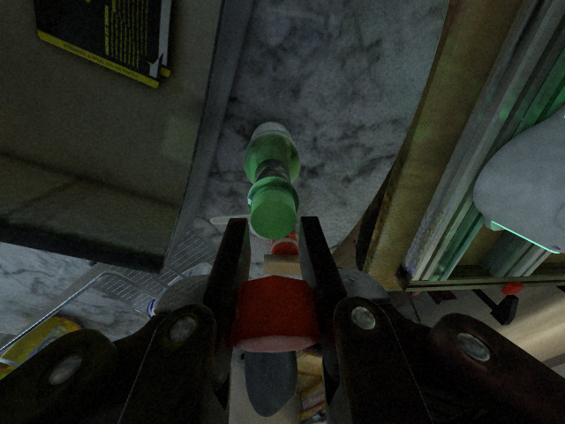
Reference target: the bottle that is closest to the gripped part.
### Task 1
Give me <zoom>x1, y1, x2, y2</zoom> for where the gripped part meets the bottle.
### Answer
<zoom>160, 130, 390, 360</zoom>
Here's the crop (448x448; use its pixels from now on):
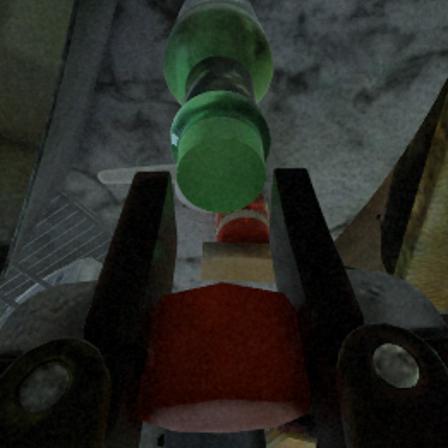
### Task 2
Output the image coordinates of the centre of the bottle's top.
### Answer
(221,178)
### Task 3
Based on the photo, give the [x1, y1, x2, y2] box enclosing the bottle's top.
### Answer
[176, 138, 266, 213]
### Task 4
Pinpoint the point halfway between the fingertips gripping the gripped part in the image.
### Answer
(222,205)
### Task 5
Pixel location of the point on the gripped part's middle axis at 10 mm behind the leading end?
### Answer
(225,389)
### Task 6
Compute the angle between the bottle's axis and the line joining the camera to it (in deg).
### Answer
34 deg
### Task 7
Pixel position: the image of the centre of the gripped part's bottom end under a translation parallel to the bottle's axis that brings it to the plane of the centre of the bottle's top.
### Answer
(220,183)
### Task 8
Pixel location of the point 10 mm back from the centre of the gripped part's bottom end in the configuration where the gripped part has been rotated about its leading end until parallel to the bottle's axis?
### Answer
(225,381)
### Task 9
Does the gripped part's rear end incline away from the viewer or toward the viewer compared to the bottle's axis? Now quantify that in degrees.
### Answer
Away, 15 deg
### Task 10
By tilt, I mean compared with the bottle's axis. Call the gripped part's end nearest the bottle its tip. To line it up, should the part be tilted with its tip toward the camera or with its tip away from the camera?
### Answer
Tilt it 15° with its tip away from the camera.
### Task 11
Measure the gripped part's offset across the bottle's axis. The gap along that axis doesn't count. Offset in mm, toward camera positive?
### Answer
-1.6 mm
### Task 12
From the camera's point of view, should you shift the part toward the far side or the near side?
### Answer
The near side
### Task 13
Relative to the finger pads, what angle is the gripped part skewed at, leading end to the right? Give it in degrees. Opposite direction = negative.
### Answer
0
